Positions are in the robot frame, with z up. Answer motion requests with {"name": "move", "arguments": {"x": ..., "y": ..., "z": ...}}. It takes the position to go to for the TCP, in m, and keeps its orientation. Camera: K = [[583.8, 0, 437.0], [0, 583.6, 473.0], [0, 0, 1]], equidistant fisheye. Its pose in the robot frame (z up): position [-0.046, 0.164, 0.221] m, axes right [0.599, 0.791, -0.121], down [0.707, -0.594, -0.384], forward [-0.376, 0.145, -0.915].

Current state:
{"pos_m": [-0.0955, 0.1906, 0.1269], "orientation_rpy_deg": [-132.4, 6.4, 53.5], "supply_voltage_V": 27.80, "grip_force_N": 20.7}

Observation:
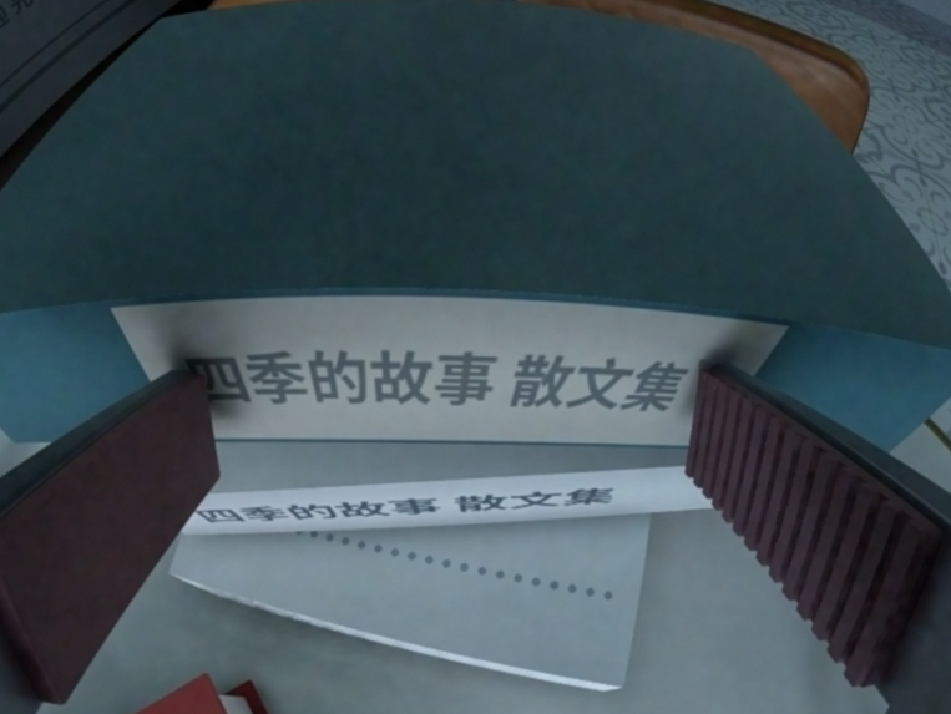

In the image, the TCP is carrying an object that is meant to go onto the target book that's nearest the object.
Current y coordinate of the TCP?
0.1906
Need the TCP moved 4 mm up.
{"name": "move", "arguments": {"x": -0.0955, "y": 0.1906, "z": 0.1309}}
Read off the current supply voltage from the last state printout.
27.80 V
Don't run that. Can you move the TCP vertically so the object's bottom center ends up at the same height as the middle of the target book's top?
{"name": "move", "arguments": {"x": -0.0955, "y": 0.1906, "z": 0.0902}}
